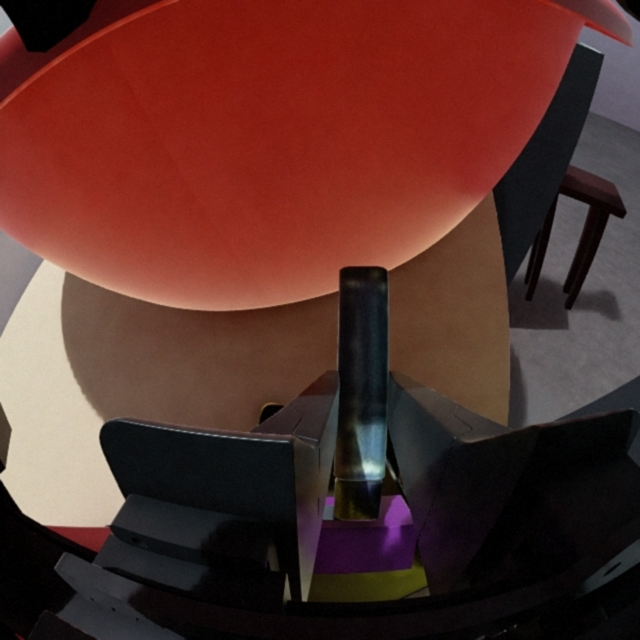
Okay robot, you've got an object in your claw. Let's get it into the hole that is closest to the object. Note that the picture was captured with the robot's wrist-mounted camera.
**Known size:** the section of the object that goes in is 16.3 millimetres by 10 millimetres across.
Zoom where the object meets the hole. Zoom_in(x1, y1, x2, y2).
zoom_in(260, 390, 480, 610)
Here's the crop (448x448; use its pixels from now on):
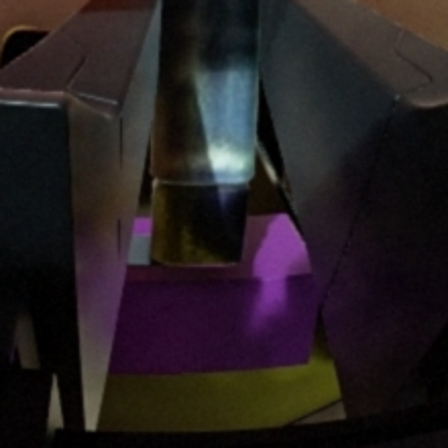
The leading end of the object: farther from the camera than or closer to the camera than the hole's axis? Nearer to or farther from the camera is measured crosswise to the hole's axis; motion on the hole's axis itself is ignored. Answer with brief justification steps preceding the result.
Leading end at (196,256), hole at (159,249)
Gap along the axis ≈ 4.1 mm
Pushed straight in, it lands at (195,275)
Its miss has a component of 24.6 px closer to the camera
Scale that way ≈ 2.48 px/mm
Offset = 24.6 / 2.48 = 9.9 mm
So: Closer
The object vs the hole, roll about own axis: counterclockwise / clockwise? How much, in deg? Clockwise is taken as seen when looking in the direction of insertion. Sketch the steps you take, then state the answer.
Across its leading end, its midline runs from (150,255) to (242,257)
Matched to the hole, that would run from (150,257) to (242,255)
So it's rolled about 7° clockwise
So: 7 degrees clockwise
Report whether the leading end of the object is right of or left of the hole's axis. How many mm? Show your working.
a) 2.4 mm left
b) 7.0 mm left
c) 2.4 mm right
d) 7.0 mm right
Leading end at (196,256), hole at (159,249)
Gap along the axis ≈ 4.1 mm
Pushed straight in, it lands at (195,275)
Its miss has a component of 37.8 px right
Scale that way ≈ 5.39 px/mm
Offset = 37.8 / 5.39 = 7.0 mm
So: d
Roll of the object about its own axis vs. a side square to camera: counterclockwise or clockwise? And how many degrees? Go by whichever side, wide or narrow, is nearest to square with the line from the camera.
1 degree counterclockwise
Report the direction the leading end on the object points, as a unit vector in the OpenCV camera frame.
[-0.03, 0.99, -0.16]
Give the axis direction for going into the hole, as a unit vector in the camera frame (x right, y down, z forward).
[-0.02, 0.99, -0.12]
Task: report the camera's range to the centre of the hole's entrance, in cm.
13.1 cm
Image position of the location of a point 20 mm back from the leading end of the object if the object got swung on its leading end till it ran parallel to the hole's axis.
(202,156)
